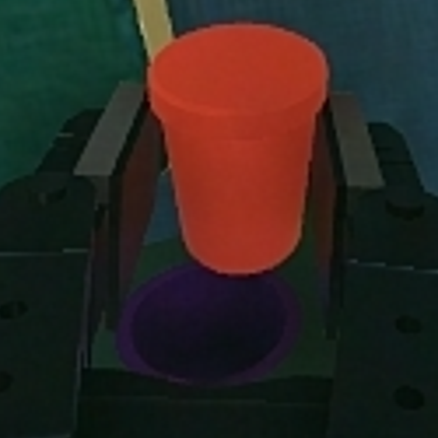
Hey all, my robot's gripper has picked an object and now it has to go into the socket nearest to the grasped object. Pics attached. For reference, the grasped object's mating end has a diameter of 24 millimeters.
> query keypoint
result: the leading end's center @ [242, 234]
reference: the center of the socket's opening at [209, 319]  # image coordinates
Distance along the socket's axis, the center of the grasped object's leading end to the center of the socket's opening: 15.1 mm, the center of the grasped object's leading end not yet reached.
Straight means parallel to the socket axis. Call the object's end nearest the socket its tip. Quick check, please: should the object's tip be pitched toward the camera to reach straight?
Yes

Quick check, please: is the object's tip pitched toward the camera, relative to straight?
No

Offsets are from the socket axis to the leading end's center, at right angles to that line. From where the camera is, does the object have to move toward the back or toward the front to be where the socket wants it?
front

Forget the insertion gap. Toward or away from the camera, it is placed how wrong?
Too far away from the camera

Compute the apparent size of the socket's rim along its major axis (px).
158

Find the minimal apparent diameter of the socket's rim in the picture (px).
111

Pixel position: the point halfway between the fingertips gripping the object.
[234, 157]

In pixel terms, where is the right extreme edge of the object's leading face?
[300, 229]

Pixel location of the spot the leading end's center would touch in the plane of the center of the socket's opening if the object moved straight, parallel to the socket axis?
[246, 308]
